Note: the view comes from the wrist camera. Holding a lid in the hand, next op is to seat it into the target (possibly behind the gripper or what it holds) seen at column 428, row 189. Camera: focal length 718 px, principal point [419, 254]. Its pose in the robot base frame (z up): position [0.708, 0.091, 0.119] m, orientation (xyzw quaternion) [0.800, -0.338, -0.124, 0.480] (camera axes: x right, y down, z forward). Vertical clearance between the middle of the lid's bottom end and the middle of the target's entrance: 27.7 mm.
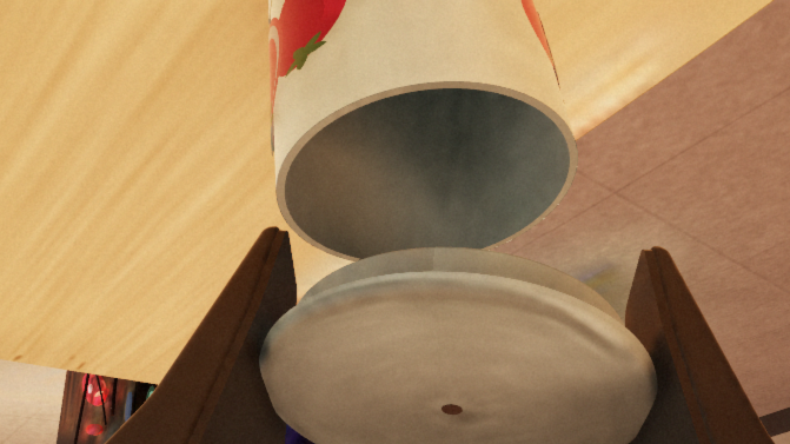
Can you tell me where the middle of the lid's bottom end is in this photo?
[456, 353]
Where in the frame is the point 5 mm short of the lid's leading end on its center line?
[454, 389]
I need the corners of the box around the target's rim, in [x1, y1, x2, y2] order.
[284, 87, 569, 262]
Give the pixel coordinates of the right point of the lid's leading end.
[628, 354]
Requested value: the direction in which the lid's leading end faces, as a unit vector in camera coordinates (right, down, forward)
[0.09, -0.77, 0.63]
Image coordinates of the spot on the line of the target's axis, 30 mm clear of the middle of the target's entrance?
[460, 381]
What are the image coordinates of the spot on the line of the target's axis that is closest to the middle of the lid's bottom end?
[457, 364]
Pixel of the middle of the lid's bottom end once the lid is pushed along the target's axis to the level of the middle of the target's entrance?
[426, 174]
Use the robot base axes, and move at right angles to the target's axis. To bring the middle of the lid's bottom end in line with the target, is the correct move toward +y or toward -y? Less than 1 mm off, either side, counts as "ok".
-y
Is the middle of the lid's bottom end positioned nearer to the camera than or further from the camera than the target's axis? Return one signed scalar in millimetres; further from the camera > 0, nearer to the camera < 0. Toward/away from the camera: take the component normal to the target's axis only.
-4
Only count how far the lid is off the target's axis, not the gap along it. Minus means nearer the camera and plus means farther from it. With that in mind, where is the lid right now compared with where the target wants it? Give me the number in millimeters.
-4 mm
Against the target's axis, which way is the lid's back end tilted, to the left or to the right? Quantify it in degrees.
11.1 deg left
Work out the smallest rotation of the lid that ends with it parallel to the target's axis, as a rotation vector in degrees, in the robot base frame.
[15, 3, 0]
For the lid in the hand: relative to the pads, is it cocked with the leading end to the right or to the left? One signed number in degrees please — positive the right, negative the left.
0.3
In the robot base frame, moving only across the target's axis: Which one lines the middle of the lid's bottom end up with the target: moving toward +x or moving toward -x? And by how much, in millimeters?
2 mm -x
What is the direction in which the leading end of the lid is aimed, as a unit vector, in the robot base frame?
[0.06, -0.25, -0.97]
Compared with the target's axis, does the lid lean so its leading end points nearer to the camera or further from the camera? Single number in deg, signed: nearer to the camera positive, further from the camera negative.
-10.2
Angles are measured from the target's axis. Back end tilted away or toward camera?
toward
